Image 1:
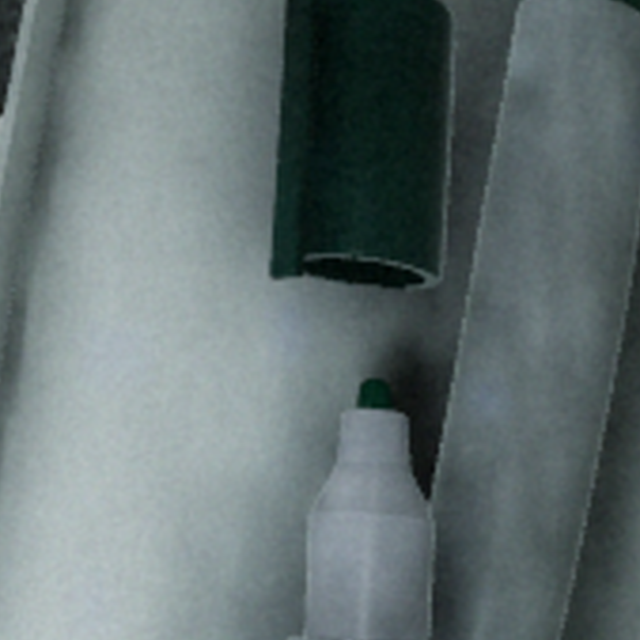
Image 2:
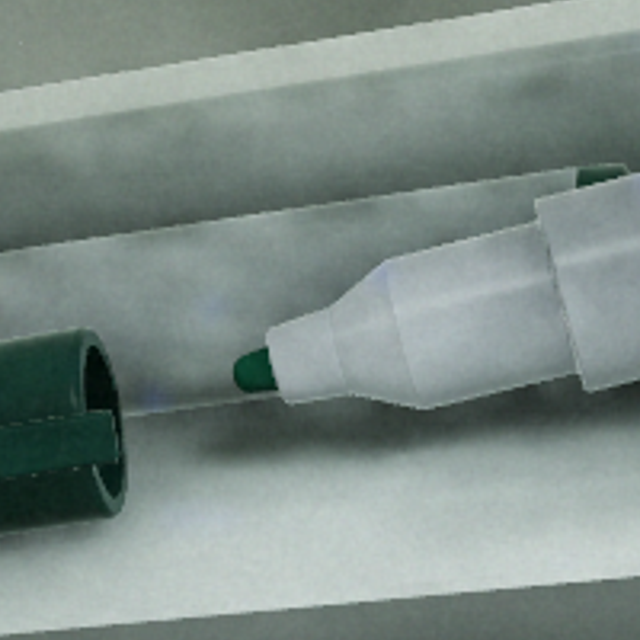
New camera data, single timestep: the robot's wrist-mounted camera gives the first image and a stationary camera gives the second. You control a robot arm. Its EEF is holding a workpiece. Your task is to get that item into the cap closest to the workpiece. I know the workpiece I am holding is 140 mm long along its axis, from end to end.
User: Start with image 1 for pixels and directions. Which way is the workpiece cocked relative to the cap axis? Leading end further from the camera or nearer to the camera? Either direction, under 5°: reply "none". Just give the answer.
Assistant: none
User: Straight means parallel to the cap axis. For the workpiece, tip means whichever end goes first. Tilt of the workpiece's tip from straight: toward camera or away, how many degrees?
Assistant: Away, 3.6°
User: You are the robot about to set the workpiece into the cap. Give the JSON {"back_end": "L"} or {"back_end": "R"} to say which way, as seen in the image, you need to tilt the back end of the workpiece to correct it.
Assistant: {"back_end": "L"}
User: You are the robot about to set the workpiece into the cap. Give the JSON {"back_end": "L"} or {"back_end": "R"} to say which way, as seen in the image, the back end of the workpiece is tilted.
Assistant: {"back_end": "R"}
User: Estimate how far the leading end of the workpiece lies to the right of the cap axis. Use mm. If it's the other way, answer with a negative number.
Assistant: 2.4
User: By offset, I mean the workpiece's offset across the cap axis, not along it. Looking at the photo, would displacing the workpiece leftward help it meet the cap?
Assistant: Yes
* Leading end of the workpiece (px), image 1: [375, 378]
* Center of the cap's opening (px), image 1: [361, 272]
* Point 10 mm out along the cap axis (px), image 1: [355, 357]
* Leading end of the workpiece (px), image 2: [234, 377]
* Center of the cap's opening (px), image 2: [104, 421]
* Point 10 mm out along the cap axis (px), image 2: [211, 404]
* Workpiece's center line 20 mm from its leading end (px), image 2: [449, 323]
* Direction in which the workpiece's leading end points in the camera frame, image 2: [-0.95, 0.26, 0.15]
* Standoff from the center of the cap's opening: 12.2 mm
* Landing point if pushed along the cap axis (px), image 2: [103, 398]
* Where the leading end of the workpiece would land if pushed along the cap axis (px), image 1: [383, 274]
